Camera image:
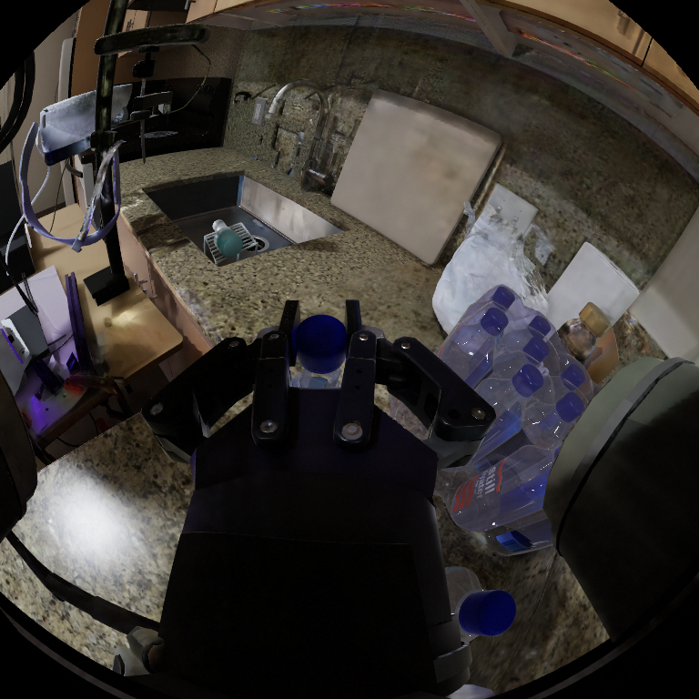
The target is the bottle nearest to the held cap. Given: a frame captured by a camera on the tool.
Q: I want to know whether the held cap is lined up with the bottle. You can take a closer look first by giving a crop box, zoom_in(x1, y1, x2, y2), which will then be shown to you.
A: zoom_in(270, 310, 370, 410)
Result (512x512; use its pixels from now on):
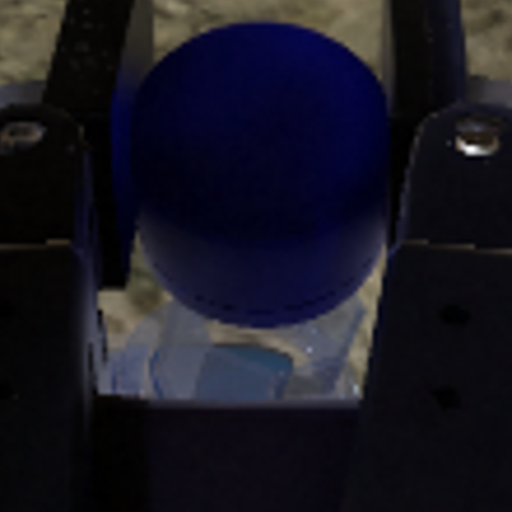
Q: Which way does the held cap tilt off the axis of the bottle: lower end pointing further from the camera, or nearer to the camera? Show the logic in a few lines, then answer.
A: Lower end at [262, 219]
20 mm back along its center line: [260, 115]
If it were straight, that would be at [301, 98]
The difference has a component of 25.1 px nearer to the camera
At about 6.51 px/mm, that's 25.1 / 6.51 = 3.9 mm
Its upper end leans asin(3.9 / 20) = 11° that way, so its lower end points further from the camera
Final answer: Further
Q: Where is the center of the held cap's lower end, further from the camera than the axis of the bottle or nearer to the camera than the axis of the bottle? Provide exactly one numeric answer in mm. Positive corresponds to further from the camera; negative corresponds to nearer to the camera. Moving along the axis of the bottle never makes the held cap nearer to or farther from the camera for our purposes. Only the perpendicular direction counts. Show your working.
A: Lower end at [262, 219], bottle at [272, 300]
Gap along the axis ≈ 12.2 mm
Pushed straight on, it lands at [241, 284]
Its miss has a component of 5.2 px further from the camera
Scale that way ≈ 6.33 px/mm
Offset = 5.2 / 6.33 = 0.8 mm
Final answer: 0.8
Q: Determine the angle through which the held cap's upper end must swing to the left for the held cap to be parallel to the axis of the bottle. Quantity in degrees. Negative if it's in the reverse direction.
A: -10
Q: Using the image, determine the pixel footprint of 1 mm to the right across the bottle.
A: 8.2
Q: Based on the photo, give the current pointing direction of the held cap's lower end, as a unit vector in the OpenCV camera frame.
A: [-0.07, 0.55, 0.83]
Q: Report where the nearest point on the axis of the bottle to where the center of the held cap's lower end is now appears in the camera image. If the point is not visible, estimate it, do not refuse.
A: [294, 236]
